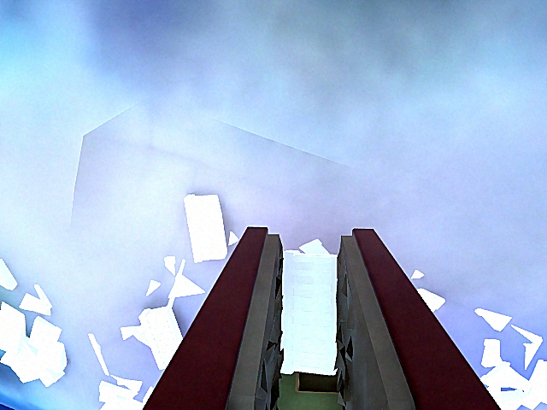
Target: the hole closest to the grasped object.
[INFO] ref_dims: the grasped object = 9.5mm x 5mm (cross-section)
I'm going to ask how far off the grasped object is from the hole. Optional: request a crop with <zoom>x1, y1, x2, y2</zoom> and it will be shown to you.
<zoom>160, 140, 430, 410</zoom>
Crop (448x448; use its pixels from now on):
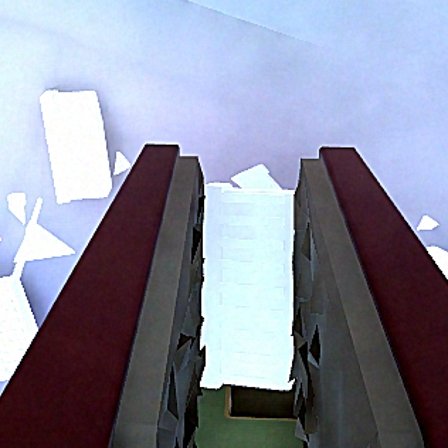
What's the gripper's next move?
Tilt the grasped object's back end 18.6° nearer to the camera, pivoting on its leading end. Twist it 10.7° anticlockwise, as seen from its back end. Move the grasped object 2.9 mm to the right and 8.5 mm further from the camera. Then push it straight in.
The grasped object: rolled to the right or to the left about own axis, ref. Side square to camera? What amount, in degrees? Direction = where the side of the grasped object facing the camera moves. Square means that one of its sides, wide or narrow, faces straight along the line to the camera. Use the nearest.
10.8° left
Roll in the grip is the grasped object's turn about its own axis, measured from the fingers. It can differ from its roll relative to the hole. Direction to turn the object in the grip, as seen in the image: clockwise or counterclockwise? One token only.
counterclockwise
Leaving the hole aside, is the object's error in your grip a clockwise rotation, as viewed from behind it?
Yes
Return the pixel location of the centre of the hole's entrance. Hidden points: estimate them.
(273, 400)
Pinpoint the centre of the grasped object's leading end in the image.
(247, 384)
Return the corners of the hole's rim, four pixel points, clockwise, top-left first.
(230, 382), (316, 385), (321, 419), (228, 416)
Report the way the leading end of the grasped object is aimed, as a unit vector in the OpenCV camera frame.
[-0.02, 1.00, -0.05]
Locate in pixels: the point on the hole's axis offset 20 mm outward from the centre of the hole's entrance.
(273, 246)
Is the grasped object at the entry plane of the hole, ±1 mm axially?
no
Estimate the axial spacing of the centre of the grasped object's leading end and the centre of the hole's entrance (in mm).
8.6
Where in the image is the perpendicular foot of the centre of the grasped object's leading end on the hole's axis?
(273, 336)
